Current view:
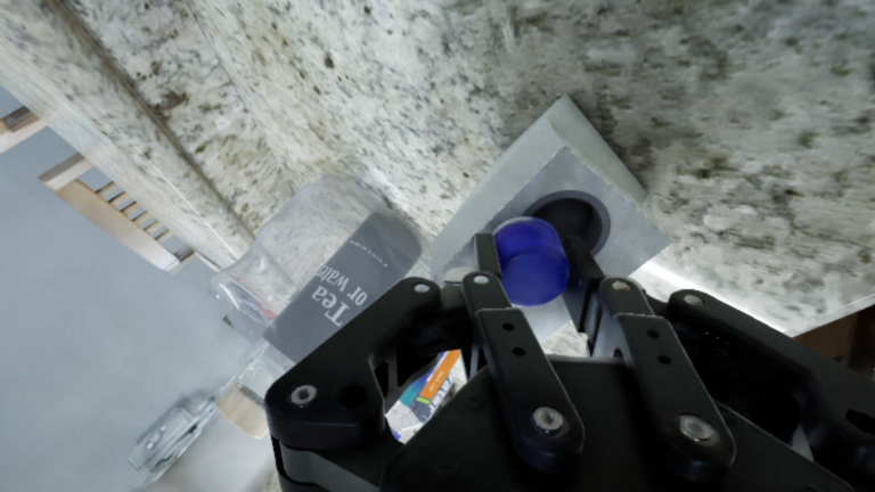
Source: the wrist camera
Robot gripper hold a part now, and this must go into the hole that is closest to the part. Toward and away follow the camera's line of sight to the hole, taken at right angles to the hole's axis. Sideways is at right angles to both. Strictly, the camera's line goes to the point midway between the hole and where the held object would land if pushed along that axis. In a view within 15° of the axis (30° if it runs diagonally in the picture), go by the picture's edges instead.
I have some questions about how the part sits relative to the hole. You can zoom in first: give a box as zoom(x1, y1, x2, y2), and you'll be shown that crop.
zoom(420, 140, 660, 380)
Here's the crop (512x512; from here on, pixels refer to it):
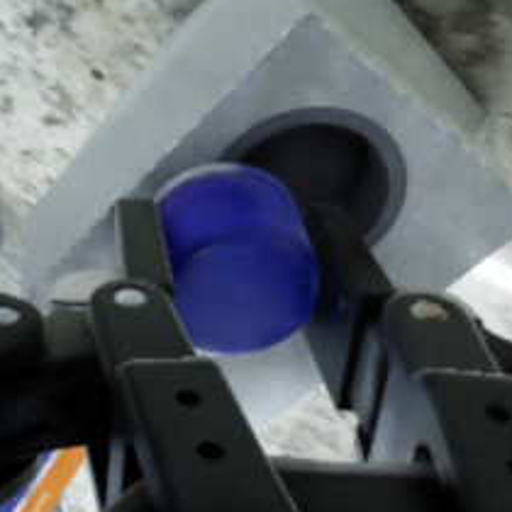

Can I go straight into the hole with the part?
Not yet. Move the part 18 mm right. Then push it straight in.
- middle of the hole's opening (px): (304, 197)
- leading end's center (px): (219, 230)
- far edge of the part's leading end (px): (241, 288)
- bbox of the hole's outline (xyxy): [221, 123, 389, 263]
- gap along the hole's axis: 2 mm
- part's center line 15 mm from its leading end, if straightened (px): (230, 274)
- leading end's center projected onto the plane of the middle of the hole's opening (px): (217, 225)
